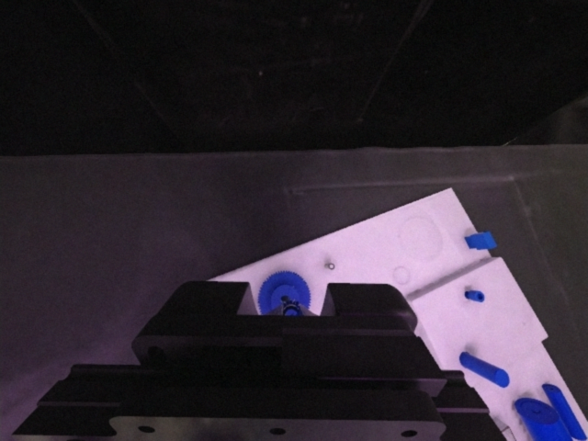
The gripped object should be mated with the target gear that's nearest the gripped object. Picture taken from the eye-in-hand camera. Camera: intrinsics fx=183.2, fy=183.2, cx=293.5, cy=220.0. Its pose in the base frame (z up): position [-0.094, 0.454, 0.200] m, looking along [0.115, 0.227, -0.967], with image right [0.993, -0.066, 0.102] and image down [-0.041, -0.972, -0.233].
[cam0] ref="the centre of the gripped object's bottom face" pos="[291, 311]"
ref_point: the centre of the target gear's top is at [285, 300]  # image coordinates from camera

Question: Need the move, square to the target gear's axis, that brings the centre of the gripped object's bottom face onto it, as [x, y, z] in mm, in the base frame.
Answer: [-3.0, 4.0, 0.0]

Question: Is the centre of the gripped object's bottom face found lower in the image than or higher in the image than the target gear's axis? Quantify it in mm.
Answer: lower, 3.8 mm

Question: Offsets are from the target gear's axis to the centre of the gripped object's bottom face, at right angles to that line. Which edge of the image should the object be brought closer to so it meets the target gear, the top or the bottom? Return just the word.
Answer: top

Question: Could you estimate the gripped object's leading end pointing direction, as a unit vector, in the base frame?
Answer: [0.07, -0.08, -0.99]

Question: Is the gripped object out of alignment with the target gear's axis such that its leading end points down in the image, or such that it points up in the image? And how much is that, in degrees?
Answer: down, 4°

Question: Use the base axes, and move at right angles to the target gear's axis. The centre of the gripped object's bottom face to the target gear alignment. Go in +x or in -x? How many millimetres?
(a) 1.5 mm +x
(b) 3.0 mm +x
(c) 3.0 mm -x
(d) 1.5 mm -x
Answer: c

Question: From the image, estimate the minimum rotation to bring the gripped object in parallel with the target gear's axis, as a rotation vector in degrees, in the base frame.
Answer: [5, 4, 0]

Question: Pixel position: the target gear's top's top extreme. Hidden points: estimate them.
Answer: [285, 284]

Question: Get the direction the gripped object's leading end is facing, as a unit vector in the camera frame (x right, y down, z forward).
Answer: [-0.03, 0.31, 0.95]

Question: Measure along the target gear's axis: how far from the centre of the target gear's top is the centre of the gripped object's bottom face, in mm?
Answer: Unclear from nearly end-on: about 24 to 47 mm. A side view would help.

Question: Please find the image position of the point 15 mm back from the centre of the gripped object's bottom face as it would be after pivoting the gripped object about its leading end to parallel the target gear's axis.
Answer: [292, 316]

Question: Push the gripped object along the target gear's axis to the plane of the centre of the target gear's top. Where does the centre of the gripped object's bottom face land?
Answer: [288, 303]
